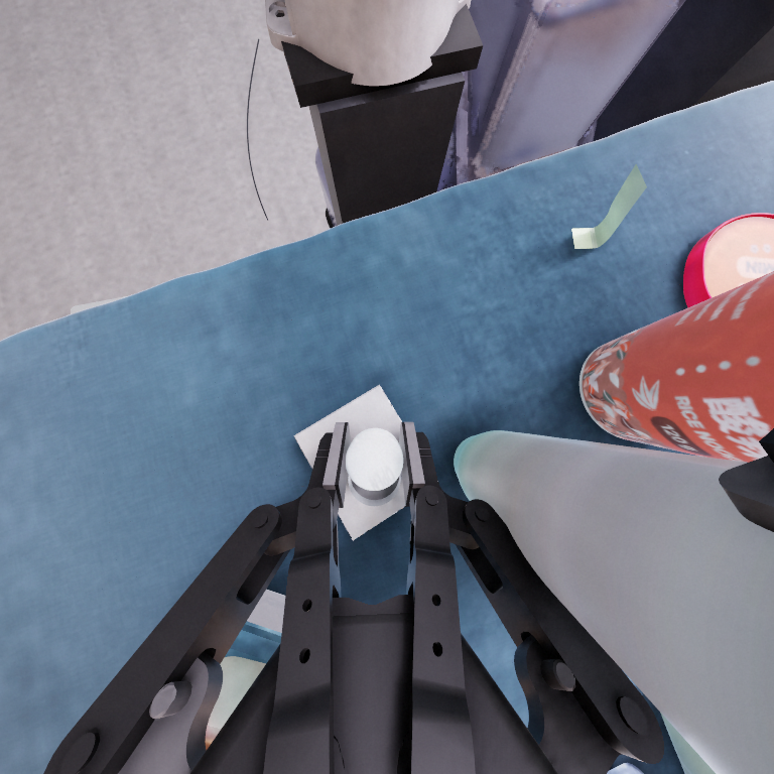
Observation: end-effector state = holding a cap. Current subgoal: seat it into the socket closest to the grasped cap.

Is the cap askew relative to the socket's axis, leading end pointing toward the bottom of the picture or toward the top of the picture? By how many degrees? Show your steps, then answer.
Leading end at (374, 454)
10 mm back along its center line: (374, 458)
If it were straight, that would be at (374, 458)
The difference has a component of 0.1 px toward the bottom of the picture
At about 1.9 px/mm, that's 0.1 / 1.9 = 0.1 mm
Its rear end leans asin(0.1 / 10) = 1° that way, so its leading end points toward the top of the picture
So: Up, 1°

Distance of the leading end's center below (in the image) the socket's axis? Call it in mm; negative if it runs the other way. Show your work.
Leading end at (374, 454), socket at (374, 478)
Gap along the axis ≈ 14.0 mm
Pushed straight in, it lands at (375, 450)
Its miss has a component of 28.5 px toward the top of the picture
Scale that way ≈ 1.61 px/mm
Offset = 28.5 / 1.61 = 17.7 mm
So: -17.7
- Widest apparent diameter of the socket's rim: 55 px
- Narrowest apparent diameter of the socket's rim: 52 px
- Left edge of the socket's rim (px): (348, 478)
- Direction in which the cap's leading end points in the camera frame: [-0.04, 0.10, 0.99]
